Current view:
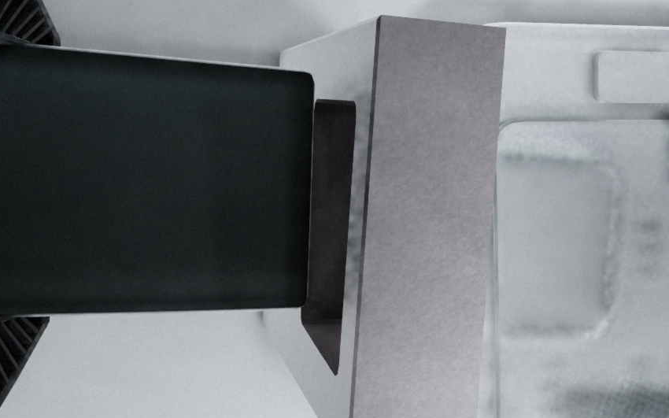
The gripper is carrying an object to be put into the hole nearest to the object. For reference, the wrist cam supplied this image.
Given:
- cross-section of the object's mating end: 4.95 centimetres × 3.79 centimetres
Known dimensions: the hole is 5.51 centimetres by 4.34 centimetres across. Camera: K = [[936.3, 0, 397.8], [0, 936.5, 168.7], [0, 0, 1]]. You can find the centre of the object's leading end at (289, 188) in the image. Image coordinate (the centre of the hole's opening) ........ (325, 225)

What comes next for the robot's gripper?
Swing the object's rear end 7° farther from the camera, pivoting on its leading end. Roll it 6° clockwise, as seen from its rear end. Shift the object 7.8 mm down in the image and 5.7 mm closer to the camera. Then slide it straight in.
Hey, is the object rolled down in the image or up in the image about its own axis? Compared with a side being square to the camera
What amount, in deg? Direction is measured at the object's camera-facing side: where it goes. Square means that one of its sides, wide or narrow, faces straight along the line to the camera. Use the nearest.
1° up
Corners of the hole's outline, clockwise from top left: (314, 99), (357, 97), (338, 378), (299, 328)
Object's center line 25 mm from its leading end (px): (174, 184)
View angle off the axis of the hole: 78°
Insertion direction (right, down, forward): [0.96, 0.06, 0.28]
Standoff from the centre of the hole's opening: 7.1 mm
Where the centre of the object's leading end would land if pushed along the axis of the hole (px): (321, 189)
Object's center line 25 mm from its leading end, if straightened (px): (173, 182)
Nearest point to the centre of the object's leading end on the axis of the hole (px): (292, 224)
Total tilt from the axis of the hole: 7°
